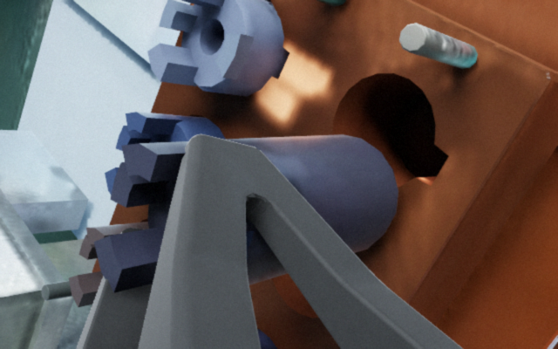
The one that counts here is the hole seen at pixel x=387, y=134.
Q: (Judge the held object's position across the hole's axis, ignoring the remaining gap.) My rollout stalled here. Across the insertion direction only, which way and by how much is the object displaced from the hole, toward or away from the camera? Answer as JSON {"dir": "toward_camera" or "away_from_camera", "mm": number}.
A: {"dir": "away_from_camera", "mm": 7.4}

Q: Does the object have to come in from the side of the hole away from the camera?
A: Yes

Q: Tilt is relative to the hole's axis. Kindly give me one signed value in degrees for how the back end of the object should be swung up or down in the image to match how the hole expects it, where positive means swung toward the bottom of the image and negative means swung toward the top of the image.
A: -3°

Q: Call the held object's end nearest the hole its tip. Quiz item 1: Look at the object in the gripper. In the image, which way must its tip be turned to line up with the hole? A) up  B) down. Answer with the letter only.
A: B

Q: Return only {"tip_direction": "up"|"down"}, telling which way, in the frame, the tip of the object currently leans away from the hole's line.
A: {"tip_direction": "up"}

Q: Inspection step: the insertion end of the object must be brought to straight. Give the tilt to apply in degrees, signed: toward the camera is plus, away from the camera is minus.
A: -2°

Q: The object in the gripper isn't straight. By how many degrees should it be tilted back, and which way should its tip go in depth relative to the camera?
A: 2°, tip away from the camera

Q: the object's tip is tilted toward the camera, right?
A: yes

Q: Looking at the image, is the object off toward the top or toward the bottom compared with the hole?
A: It's off toward the bottom of the image.
